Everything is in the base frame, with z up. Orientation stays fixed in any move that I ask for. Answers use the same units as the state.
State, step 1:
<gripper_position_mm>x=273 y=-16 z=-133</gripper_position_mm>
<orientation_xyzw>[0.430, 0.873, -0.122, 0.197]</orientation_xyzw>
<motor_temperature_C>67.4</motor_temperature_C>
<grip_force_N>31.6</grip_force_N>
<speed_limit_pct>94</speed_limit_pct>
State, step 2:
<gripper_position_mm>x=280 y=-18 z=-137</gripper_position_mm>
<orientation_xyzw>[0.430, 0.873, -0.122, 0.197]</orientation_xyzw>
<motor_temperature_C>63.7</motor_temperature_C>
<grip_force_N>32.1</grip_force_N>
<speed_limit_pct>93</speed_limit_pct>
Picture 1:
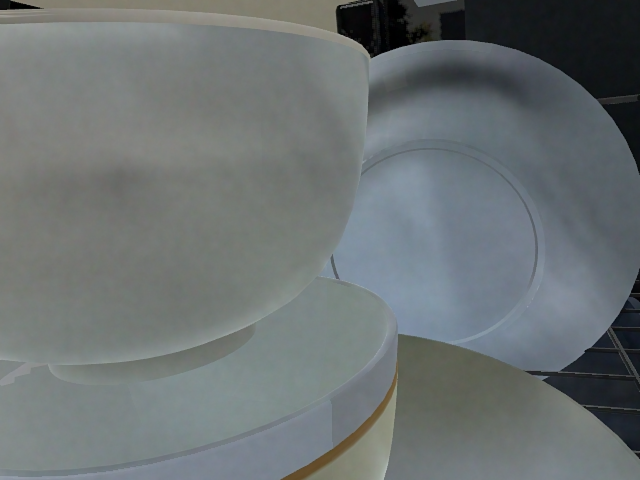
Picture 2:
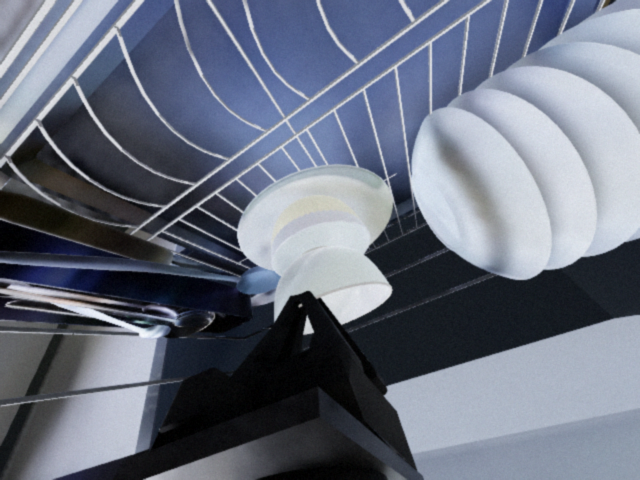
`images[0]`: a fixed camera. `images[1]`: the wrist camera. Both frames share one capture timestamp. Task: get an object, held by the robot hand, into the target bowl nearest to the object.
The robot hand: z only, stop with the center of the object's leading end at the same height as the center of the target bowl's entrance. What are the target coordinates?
x=280 y=-18 z=-139
